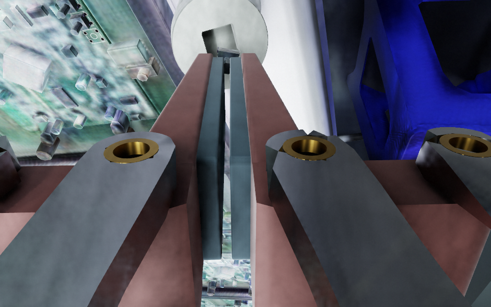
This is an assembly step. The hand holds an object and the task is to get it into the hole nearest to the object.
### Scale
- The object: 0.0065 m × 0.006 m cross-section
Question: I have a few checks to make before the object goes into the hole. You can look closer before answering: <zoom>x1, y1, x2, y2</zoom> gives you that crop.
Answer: <zoom>180, 0, 300, 120</zoom>
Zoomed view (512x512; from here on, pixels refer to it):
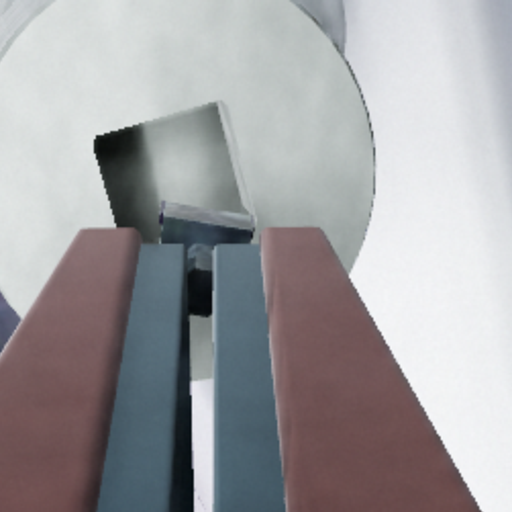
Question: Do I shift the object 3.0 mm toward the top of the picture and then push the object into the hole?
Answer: No. Swing the object's tail end 9 deg to the right and 4 deg toward the top of the picture, pivoting on its leading end. Roll it 23 deg anticlockwise, as seen from its tail end. Then make that move, and push it straight in.
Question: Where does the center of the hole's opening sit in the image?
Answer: (176, 184)
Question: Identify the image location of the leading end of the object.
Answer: (202, 244)
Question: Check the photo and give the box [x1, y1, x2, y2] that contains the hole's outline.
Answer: [90, 98, 258, 268]
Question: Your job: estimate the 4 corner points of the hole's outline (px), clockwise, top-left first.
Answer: (90, 138), (226, 98), (258, 229), (128, 268)
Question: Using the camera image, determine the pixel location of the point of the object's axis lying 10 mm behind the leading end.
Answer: (201, 290)
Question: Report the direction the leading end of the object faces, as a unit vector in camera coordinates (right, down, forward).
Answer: [-0.04, -0.52, 0.85]
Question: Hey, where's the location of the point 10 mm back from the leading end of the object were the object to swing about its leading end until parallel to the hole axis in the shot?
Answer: (224, 279)
